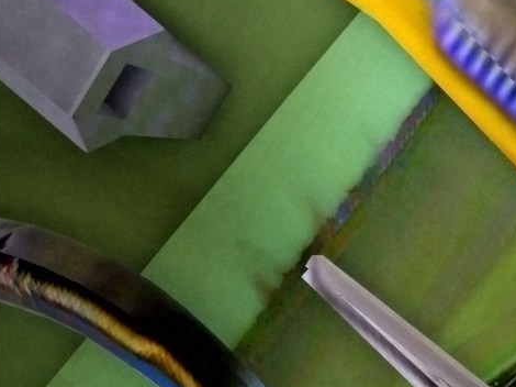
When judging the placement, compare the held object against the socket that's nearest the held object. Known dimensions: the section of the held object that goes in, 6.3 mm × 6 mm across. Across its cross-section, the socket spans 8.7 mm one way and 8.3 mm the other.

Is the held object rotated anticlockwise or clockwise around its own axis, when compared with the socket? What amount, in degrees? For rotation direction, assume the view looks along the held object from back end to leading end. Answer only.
Clockwise, 4°
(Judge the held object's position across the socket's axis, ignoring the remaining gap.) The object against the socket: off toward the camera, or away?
away
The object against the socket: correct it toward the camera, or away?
toward the camera
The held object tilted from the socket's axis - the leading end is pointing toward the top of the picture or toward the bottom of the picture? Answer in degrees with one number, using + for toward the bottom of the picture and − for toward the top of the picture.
0
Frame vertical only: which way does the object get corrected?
Toward the top
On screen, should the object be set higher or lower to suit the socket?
higher
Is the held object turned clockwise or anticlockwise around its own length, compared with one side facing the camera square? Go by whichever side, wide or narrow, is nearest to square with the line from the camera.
Anticlockwise
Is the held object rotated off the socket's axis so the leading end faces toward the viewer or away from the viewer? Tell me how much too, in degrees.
Toward, 1°
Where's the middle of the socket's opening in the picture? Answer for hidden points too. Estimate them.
(125, 92)
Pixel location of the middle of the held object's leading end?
(310, 264)
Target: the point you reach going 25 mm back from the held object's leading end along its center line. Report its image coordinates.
(432, 368)
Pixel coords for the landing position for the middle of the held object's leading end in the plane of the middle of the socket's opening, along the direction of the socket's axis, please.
(141, 120)
